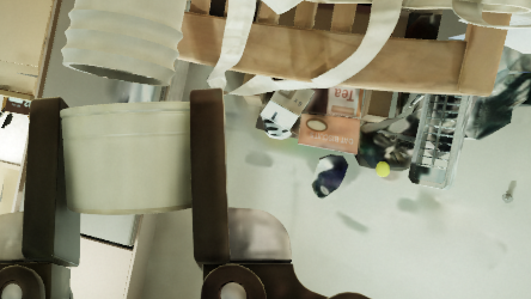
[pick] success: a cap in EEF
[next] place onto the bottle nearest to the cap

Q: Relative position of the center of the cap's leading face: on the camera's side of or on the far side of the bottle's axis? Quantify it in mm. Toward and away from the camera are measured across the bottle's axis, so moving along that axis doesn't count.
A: Hard to tell from this view: somewhere between 5.0 mm to the camera's side and 7.0 mm to the far side. A closer look or another angle would help.

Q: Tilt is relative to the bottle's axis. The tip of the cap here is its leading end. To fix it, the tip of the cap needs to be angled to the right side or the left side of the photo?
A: It needs to be angled to the right side.

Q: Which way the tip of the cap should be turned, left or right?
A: It should be turned to the right.

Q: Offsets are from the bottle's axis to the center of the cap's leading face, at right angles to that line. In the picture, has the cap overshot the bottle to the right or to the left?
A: It has overshot to the right.

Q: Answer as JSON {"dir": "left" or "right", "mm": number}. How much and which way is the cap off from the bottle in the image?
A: {"dir": "right", "mm": 4.4}

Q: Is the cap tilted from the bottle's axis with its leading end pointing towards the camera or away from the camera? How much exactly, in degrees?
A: Away, 1 degree

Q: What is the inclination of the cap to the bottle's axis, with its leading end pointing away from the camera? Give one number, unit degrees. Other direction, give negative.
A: 1
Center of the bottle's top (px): (115, 74)
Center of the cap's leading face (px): (128, 107)
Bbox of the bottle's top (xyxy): [62, 62, 169, 86]
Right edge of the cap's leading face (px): (197, 103)
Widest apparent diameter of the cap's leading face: 139 px
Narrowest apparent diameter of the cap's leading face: 9 px
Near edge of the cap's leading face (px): (130, 102)
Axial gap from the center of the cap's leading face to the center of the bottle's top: 6.6 mm
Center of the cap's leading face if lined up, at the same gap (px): (109, 103)
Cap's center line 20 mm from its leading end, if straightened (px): (111, 190)
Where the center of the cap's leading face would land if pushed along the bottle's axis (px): (133, 79)
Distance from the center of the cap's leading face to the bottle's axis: 5.1 mm
